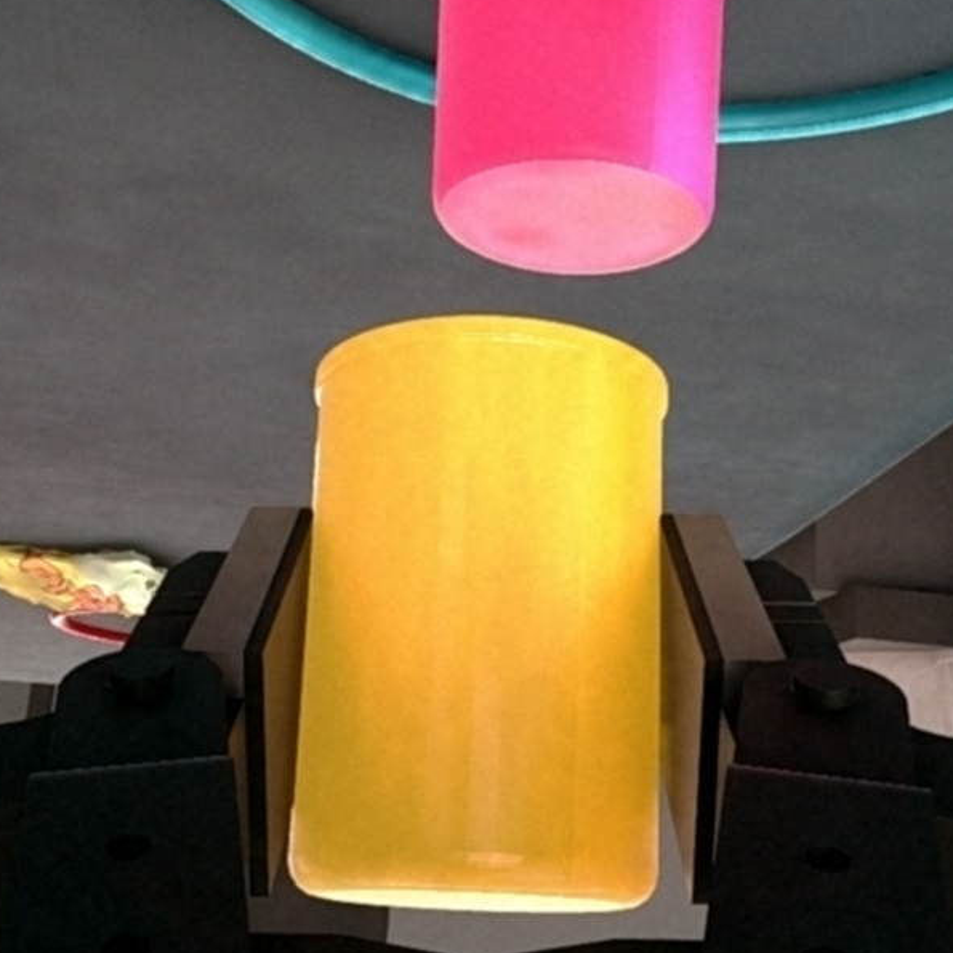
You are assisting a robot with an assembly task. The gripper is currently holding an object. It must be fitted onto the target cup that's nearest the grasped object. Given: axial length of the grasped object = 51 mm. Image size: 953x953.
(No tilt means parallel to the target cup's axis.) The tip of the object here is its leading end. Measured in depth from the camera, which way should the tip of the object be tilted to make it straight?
Toward the camera
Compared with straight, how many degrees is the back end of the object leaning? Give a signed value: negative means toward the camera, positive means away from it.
-3.6°
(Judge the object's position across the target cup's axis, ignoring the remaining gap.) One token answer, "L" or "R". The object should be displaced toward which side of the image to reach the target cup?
R
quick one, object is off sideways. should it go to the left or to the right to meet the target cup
to the right
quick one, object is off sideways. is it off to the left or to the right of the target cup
to the left
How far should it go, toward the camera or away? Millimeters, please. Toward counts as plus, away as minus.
+13.3 mm
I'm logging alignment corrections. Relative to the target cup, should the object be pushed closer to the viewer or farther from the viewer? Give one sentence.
It should be pushed closer to the viewer.
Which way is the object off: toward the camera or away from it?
Away from the camera, 13.3 mm.
